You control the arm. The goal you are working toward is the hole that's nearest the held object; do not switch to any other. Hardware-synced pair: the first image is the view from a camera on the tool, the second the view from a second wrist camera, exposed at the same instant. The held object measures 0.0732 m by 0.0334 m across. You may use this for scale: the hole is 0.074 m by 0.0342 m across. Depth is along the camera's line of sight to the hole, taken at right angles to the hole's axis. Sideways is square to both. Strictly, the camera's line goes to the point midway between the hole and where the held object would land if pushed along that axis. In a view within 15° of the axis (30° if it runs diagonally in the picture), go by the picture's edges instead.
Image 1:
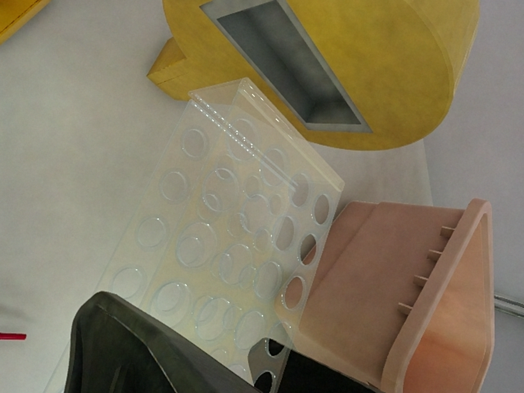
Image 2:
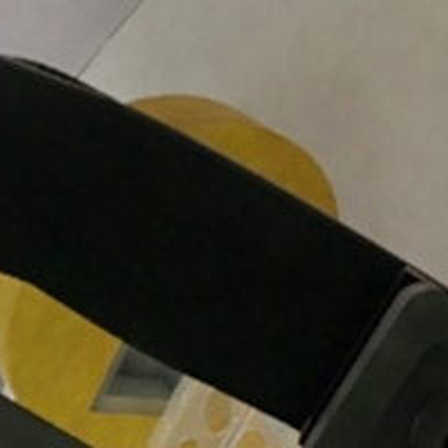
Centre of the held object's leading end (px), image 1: (274, 140)
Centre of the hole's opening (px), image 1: (294, 76)
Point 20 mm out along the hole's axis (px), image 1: (276, 113)
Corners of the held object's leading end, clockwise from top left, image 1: (188, 90), (248, 75), (346, 182), (290, 179)
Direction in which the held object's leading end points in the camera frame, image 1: [0.35, -0.89, 0.28]
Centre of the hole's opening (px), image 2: (190, 309)
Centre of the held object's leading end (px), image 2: (241, 354)
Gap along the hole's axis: 32 mm
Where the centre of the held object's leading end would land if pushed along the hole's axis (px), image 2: (188, 300)
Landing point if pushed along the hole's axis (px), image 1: (303, 79)

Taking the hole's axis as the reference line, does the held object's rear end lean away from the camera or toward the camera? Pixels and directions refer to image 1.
Toward

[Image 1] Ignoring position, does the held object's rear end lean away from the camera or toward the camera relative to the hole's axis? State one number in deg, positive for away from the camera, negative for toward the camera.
-5

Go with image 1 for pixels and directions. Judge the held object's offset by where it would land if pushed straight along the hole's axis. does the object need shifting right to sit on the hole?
no

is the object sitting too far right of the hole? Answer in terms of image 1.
yes

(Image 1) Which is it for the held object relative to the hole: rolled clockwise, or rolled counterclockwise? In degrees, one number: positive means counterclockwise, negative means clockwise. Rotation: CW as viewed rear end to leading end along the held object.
1

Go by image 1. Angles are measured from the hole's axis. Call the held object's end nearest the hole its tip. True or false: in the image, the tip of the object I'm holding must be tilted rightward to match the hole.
True

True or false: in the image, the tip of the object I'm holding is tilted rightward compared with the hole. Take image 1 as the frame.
False
